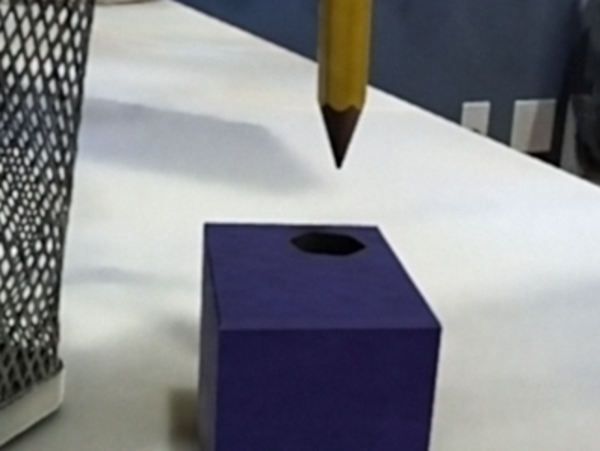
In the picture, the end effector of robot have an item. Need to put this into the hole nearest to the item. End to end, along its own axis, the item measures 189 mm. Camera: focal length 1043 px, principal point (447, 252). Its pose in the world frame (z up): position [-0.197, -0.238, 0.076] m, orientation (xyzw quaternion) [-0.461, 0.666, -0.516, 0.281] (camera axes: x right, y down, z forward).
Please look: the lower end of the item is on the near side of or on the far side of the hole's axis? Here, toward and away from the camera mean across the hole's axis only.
Far side

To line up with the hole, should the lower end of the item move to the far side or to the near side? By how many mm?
3.9 mm to the near side

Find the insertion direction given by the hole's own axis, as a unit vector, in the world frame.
[0.00, 0.00, -1.00]

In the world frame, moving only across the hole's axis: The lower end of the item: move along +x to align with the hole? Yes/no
No

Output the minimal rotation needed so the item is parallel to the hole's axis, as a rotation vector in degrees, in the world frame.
[2, 1, 0]

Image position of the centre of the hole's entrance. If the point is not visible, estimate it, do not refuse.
(327, 243)

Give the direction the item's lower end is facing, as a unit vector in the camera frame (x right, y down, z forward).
[-0.08, 0.94, 0.34]

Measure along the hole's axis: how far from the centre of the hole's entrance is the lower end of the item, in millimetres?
12.1 mm

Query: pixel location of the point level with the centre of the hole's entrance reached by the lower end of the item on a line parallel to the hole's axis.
(333, 237)

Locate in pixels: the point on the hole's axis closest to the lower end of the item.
(332, 174)
